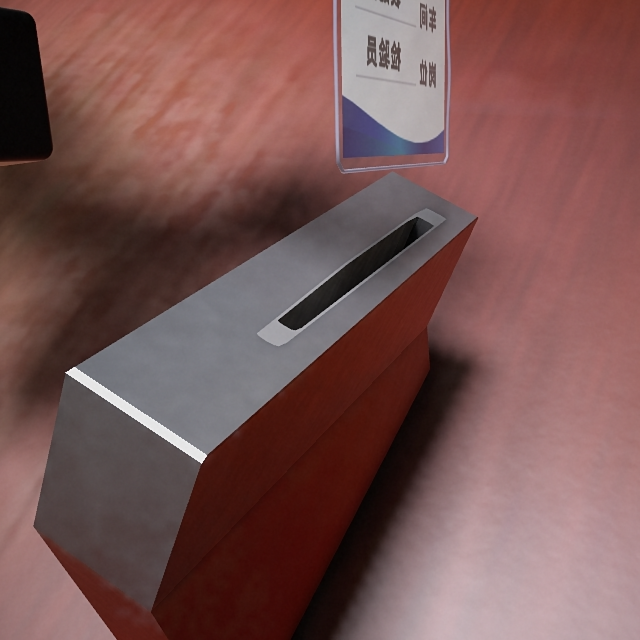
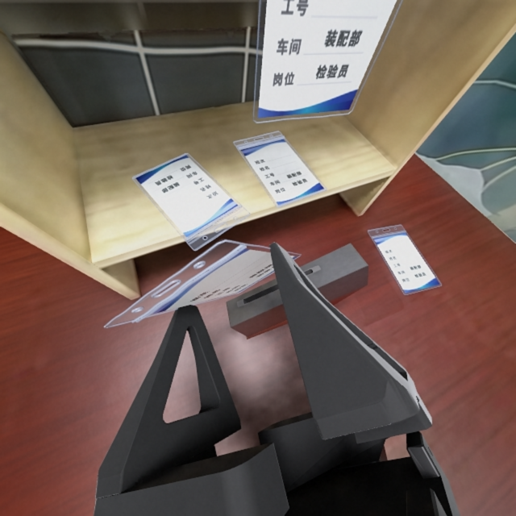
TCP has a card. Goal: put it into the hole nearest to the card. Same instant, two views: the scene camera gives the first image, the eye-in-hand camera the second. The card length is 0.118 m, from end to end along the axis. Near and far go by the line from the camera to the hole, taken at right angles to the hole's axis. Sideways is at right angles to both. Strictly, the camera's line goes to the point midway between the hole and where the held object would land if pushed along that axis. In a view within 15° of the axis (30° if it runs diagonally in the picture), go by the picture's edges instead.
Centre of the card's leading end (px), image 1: (400,168)
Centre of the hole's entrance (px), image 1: (364,265)
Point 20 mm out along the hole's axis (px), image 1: (394,192)
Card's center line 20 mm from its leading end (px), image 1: (400,75)
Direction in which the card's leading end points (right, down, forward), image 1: [0.02, 0.98, 0.18]
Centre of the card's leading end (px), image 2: (268,275)
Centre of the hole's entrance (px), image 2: (277,286)
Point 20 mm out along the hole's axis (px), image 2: (270,277)
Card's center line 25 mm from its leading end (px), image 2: (256,276)
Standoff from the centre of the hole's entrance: 26.0 mm
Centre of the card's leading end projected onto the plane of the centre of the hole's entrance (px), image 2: (277,287)
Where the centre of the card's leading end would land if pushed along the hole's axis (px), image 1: (361,264)
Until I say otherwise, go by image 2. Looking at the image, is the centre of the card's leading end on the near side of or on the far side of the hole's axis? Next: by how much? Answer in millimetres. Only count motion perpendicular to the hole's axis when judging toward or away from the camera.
0.7 mm to the near side
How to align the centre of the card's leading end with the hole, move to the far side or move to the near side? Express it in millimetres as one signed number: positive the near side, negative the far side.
-0.7
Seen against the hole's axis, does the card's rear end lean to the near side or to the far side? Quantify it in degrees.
24° to the near side
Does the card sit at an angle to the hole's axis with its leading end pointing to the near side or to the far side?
Far side
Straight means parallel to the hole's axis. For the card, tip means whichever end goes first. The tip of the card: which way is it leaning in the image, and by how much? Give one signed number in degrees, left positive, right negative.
-19°
